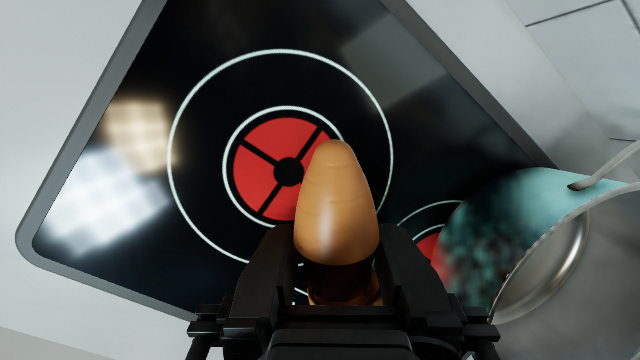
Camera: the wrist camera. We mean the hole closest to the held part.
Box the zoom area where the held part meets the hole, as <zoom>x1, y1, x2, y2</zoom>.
<zoom>200, 100, 460, 360</zoom>
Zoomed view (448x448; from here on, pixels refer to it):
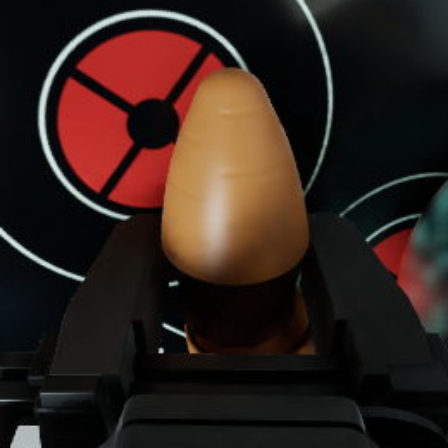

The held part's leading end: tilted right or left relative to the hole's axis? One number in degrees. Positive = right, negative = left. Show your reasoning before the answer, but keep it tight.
Leading end at (237, 302)
50 mm back along its center line: (232, 137)
If it were straight, that would be at (207, 135)
The difference has a component of 23.7 px right
At about 4.14 px/mm, that's 23.7 / 4.14 = 5.7 mm
Its rear end leans asin(5.7 / 50) = 7° that way, so its leading end points left
Final answer: -7

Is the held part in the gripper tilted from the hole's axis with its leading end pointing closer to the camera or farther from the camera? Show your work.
If it were straight, the held part would be seen about 51° from end-on
It's seen about 47° from end-on
Its rear end leans 51 - 47 = 4° closer to the camera, so its leading end points farther from the camera
Final answer: Farther
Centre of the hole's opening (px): (249, 314)
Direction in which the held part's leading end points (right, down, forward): [0.05, 0.93, 0.38]
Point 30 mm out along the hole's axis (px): (233, 221)
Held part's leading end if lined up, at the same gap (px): (247, 301)
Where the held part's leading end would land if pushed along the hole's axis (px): (239, 316)
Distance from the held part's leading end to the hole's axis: 2.8 mm
